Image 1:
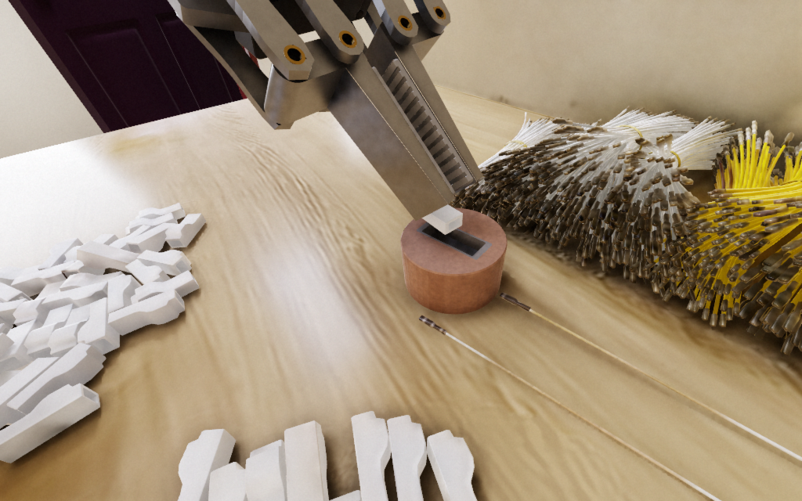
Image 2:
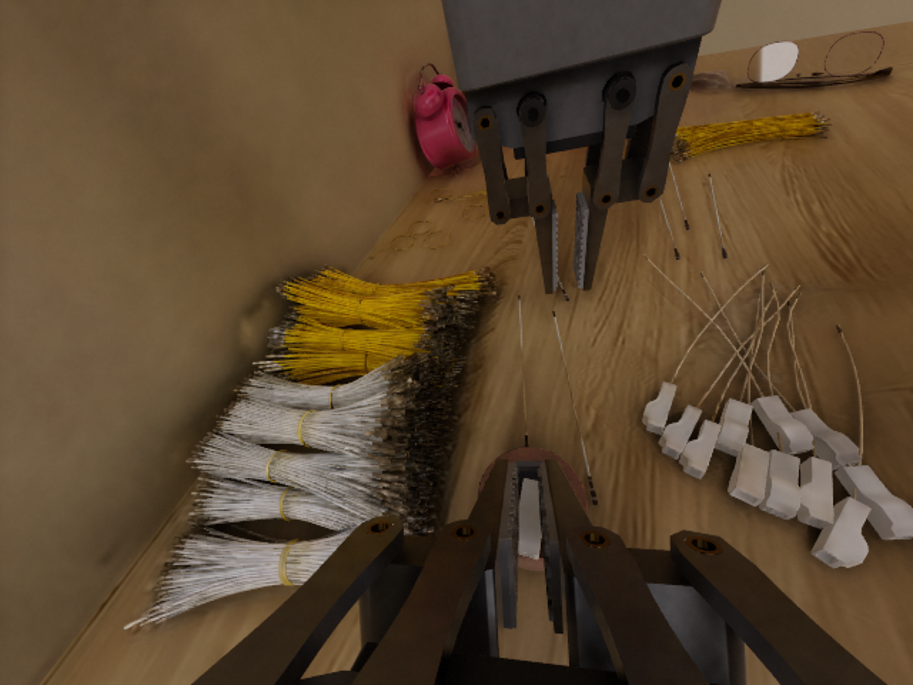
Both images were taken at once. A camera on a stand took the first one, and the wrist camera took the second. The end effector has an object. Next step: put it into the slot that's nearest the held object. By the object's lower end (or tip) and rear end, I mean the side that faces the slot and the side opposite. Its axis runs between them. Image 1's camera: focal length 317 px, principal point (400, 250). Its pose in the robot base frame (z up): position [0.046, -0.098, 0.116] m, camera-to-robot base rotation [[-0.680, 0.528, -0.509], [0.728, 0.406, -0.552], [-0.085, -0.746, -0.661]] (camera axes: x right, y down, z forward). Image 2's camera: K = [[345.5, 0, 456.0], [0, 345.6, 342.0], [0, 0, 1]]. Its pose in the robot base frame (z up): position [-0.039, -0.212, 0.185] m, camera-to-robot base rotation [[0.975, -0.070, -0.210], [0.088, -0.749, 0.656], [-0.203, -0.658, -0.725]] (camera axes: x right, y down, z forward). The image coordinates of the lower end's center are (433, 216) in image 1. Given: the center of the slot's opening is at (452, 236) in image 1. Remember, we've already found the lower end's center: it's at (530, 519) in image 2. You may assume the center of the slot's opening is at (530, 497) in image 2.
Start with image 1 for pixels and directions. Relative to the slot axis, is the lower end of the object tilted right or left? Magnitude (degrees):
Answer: 0.8° right

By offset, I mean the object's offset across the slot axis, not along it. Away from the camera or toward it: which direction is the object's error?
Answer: Away from the camera.

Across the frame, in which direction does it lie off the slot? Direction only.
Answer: left

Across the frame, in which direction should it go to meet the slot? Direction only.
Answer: right

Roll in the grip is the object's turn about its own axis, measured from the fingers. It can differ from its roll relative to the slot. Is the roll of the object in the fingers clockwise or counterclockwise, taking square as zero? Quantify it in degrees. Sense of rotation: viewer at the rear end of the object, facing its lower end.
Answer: 11.8° clockwise

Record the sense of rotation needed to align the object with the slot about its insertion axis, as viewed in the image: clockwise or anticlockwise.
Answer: anticlockwise

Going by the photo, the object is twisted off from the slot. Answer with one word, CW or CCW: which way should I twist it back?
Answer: CCW
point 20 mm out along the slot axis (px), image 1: (453, 198)
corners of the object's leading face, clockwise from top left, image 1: (407, 208), (424, 200), (462, 225), (445, 235)
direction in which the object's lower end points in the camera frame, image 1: [0.10, 0.73, 0.68]
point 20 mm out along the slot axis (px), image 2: (527, 480)
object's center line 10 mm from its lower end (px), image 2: (530, 511)
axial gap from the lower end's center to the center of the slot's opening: 0.66 cm
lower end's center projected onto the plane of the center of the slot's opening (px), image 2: (531, 523)
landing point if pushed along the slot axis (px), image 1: (434, 228)
